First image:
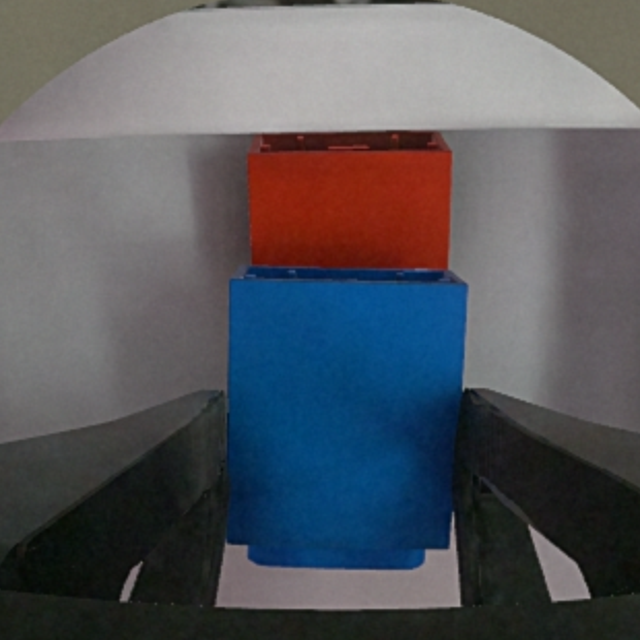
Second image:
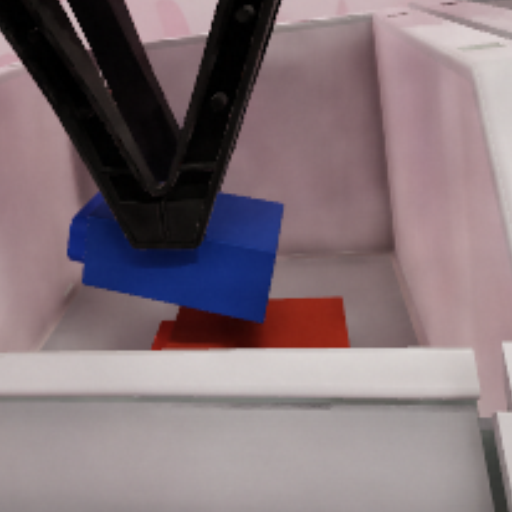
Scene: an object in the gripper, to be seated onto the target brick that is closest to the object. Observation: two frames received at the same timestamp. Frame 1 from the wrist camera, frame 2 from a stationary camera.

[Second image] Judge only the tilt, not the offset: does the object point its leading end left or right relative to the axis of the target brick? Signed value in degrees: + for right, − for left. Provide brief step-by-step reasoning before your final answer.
Leading end at [183, 274]
10 mm back along its center line: [188, 233]
If it were straight, that would be at [177, 232]
The difference has a component of 11.2 px right
At about 4.52 px/mm, that's 11.2 / 4.52 = 2.5 mm
Its rear end leans asin(2.5 / 10) = 14° that way, so its leading end points left
Final answer: -14
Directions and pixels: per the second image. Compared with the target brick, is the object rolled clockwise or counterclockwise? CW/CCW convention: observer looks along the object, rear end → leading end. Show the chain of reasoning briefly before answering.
Across its leading end, its midline runs from [101, 257] to [269, 292]
Matched to the target brick, that would run from [101, 258] to [269, 291]
So it's rolled about 2° clockwise
Final answer: clockwise
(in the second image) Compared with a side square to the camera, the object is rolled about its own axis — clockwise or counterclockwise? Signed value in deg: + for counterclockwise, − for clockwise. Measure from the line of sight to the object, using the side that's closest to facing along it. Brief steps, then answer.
Across its leading end, its midline runs from [101, 257] to [269, 292]
Square to the camera, that would run from [99, 261] to [269, 288]
So it's rolled about 7° clockwise
Final answer: -7
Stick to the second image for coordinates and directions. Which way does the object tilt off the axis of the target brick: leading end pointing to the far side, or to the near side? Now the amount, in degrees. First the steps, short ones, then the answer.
Leading end at [183, 274]
10 mm back along its center line: [188, 233]
If it were straight, that would be at [177, 232]
The difference has a component of 0.6 px to the near side
At about 1.45 px/mm, that's 0.6 / 1.45 = 0.4 mm
Its rear end leans asin(0.4 / 10) = 2° that way, so its leading end points to the far side
Final answer: far side, 2°
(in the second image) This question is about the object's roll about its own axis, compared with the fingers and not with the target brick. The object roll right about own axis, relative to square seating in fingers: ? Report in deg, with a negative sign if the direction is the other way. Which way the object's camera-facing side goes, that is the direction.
-2
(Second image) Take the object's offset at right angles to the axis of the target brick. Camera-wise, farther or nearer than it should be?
Farther
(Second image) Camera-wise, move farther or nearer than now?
Nearer
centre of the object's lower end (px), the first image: [341, 392]
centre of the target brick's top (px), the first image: [350, 269]
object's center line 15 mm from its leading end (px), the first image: [344, 420]
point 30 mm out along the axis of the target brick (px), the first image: [356, 354]
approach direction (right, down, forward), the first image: [0.08, -0.30, 0.95]
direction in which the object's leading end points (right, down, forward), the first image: [0.08, -0.05, 1.00]
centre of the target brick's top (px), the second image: [256, 328]
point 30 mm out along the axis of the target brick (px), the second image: [242, 200]
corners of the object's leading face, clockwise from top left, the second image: [119, 234], [273, 265], [263, 325], [81, 284]
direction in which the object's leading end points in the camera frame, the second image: [-0.09, 0.95, 0.31]
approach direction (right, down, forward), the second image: [0.15, 0.96, 0.24]
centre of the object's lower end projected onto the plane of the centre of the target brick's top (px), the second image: [189, 326]
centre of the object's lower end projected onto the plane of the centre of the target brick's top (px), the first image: [340, 354]
